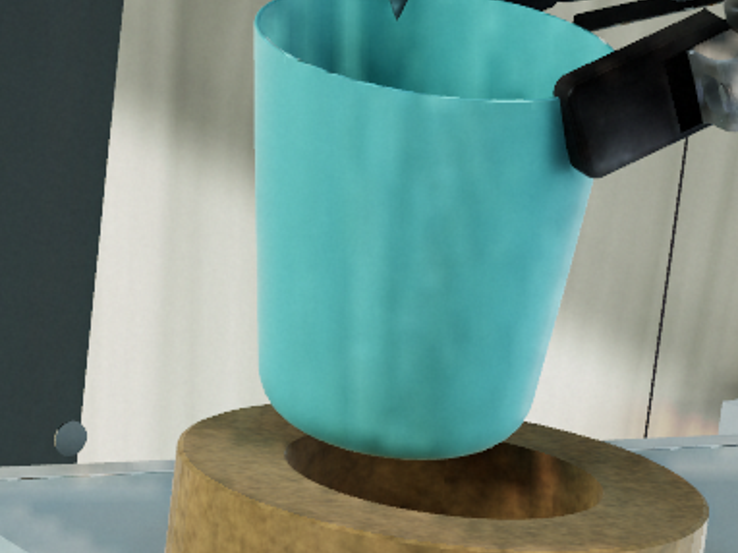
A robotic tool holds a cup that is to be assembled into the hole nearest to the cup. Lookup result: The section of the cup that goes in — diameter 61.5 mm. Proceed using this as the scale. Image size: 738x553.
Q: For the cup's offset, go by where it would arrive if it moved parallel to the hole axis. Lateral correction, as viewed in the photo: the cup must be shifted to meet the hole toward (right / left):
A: Right
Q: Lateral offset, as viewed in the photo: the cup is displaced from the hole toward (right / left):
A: Left
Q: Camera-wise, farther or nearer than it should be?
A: Farther
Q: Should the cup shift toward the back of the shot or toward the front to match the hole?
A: Toward the front
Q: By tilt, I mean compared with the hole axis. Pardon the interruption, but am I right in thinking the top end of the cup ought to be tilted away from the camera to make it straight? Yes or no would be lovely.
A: Yes
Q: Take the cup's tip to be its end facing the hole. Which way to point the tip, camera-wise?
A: Toward the camera.
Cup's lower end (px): (391,421)
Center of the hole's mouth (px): (444,472)
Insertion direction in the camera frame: [-0.13, 0.95, 0.29]
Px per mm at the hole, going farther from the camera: 1.2
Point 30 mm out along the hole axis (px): (462,332)
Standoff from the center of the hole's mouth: 4 mm
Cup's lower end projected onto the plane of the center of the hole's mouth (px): (388,439)
